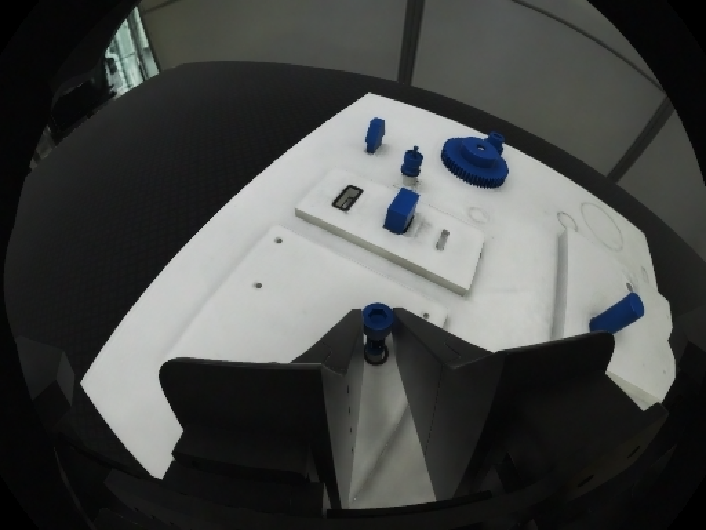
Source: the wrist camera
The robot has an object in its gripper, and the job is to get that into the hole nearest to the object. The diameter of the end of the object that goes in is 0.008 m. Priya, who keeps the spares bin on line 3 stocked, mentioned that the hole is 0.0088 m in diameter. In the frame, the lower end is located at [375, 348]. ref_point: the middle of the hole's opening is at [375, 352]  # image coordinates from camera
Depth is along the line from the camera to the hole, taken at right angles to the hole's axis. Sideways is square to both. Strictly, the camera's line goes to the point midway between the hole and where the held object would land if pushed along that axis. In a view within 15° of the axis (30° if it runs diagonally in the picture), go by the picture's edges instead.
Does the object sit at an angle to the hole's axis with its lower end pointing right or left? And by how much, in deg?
right, 9 deg
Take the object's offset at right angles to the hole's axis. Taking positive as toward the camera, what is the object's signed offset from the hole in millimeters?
-1 mm
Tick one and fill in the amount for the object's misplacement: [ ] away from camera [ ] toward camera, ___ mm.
Away from camera, 1 mm
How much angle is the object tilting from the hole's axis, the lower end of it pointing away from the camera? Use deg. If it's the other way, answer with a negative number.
-7
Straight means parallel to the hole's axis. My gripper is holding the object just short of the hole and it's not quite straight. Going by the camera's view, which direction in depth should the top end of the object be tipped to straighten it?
Toward the camera
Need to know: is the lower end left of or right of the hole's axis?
left
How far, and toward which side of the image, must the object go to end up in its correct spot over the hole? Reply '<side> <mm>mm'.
right 1mm
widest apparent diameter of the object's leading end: 18 px
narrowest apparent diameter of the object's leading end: 16 px
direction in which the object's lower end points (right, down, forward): [0.03, 0.68, 0.73]
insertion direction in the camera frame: [-0.06, 0.54, 0.84]
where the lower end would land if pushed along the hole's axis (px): [374, 349]
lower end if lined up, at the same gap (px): [375, 351]
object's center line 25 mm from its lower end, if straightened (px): [383, 330]
